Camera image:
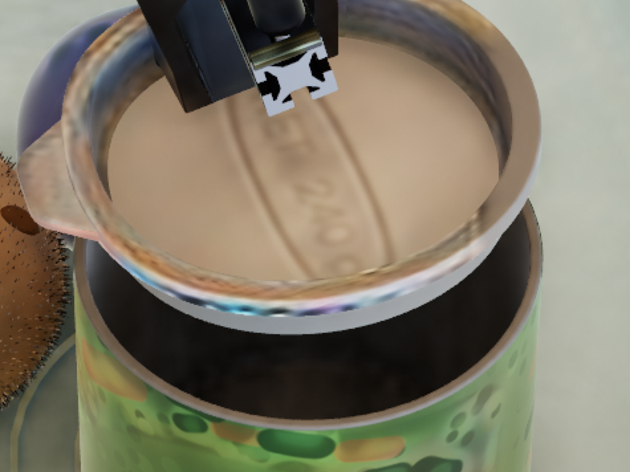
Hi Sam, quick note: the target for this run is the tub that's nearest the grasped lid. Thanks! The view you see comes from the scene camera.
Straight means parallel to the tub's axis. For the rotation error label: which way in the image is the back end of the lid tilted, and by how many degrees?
Left, 4°

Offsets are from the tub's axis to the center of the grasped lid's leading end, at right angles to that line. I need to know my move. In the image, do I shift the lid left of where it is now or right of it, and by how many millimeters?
Right of it, 1.3 mm

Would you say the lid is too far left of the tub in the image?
Yes

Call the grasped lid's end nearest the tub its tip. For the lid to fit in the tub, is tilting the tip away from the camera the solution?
Yes

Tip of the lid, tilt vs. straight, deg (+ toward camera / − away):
3°

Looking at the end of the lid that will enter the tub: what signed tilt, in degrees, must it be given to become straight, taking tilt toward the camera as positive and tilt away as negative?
-3°
